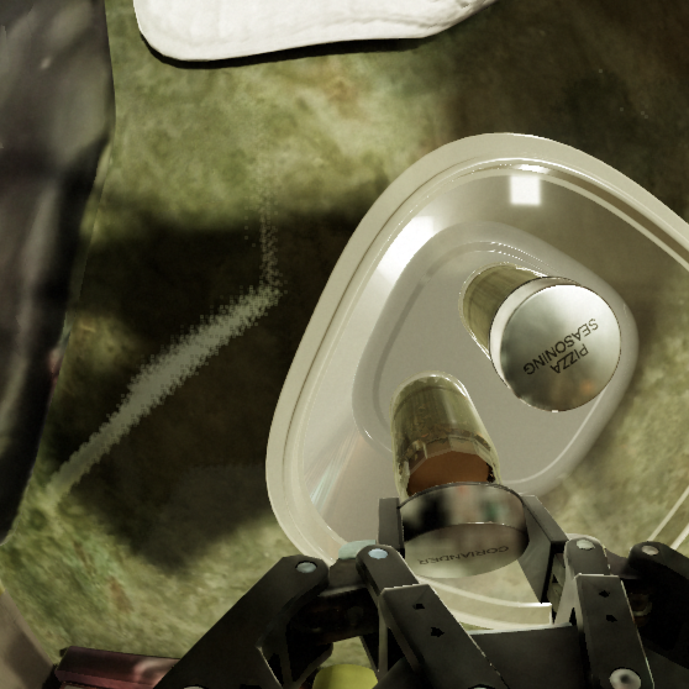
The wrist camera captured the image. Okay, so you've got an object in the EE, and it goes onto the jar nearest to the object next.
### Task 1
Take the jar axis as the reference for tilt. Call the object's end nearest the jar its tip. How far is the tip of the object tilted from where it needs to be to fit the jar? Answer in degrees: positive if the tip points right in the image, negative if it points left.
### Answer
+7°

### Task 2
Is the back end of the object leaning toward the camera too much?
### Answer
No

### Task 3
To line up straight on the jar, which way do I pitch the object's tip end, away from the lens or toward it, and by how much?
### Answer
Away from the lens, 26°

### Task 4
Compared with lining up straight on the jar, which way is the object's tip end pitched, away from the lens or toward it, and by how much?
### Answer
Toward the lens, 26°
